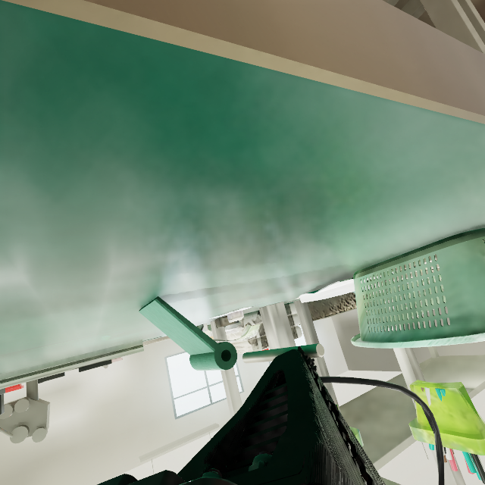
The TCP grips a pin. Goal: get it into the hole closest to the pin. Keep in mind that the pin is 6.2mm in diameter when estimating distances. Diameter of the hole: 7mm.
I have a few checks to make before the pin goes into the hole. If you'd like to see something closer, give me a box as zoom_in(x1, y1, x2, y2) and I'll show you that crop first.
zoom_in(200, 300, 300, 400)
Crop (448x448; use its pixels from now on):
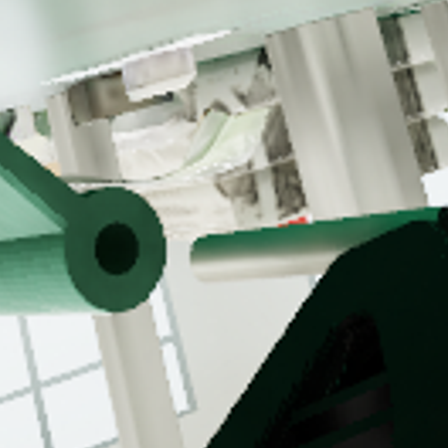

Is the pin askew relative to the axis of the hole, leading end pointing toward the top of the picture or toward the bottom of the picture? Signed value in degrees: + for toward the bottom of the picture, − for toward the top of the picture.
1

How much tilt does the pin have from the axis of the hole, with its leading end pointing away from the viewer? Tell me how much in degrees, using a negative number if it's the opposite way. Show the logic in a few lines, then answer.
Leading end at (203, 259)
20 mm back along its center line: (308, 248)
If it were straight, that would be at (290, 252)
The difference has a component of 19.9 px away from the viewer
At about 6.54 px/mm, that's 19.9 / 6.54 = 3.0 mm
Its tail end leans asin(3.0 / 20) = 9° that way, so its leading end points toward the viewer
=> -9

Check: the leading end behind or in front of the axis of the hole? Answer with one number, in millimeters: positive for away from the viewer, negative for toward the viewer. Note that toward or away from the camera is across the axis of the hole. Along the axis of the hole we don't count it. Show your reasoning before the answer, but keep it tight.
Leading end at (203, 259), hole at (116, 248)
Gap along the axis ≈ 9.4 mm
Pushed straight in, it lands at (168, 262)
Its miss has a component of 50.1 px away from the viewer
Scale that way ≈ 6.26 px/mm
Offset = 50.1 / 6.26 = 8.0 mm
=> 8.0

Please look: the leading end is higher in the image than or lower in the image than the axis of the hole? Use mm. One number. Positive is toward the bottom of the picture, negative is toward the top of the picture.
2.4

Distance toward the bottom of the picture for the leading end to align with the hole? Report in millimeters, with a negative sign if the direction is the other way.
-2.4

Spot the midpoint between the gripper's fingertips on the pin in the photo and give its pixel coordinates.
(411, 258)

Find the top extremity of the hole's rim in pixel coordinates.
(115, 221)

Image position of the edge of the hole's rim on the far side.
(138, 246)

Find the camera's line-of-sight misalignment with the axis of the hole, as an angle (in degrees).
29
